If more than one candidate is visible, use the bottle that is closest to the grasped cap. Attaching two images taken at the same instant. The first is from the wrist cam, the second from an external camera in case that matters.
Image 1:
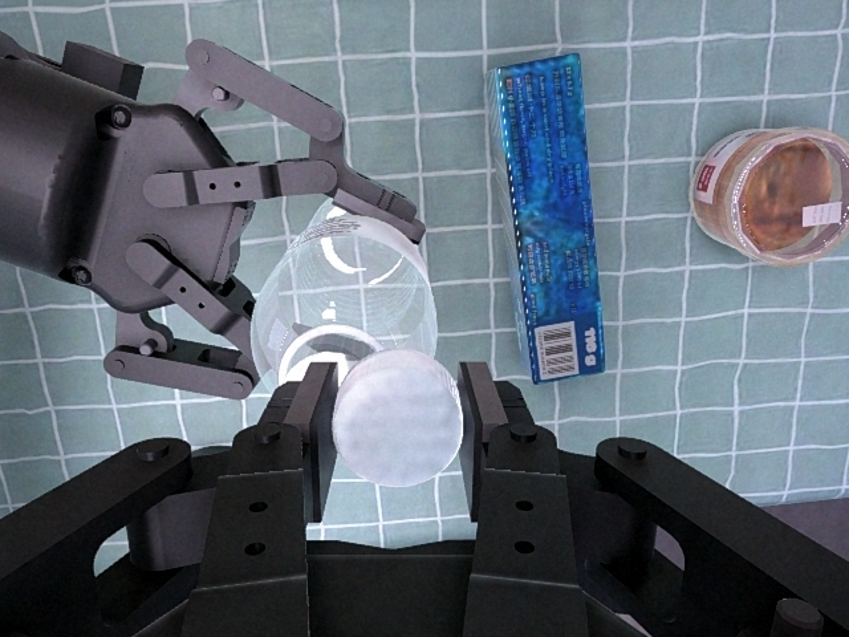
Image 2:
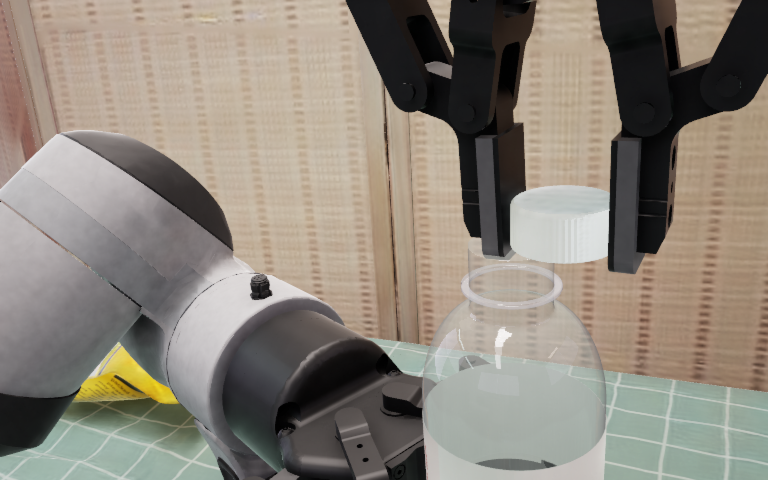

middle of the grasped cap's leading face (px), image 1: (398, 405)
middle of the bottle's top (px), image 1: (332, 401)
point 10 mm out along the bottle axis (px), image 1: (328, 419)
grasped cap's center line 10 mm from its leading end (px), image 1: (398, 424)
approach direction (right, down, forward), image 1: [-0.05, -0.30, 0.95]
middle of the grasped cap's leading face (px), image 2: (563, 244)
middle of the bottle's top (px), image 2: (510, 243)
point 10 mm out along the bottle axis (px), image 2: (510, 212)
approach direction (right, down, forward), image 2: [0.08, 0.93, 0.35]
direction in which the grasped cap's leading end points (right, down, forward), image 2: [0.08, 0.94, 0.34]
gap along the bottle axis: 1.9 mm
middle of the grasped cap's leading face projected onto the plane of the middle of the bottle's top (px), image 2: (563, 250)
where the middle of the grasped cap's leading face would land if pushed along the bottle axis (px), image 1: (398, 402)
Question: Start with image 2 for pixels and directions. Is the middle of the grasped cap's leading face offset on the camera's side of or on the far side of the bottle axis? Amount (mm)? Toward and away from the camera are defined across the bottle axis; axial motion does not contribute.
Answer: camera's side, 5.3 mm
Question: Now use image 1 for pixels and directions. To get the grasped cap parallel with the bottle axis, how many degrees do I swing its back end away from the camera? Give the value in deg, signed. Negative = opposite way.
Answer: 1
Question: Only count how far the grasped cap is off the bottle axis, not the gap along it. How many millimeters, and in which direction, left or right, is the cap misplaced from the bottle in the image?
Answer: 16.2 mm, right
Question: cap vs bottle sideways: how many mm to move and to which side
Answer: 16.2 mm, left
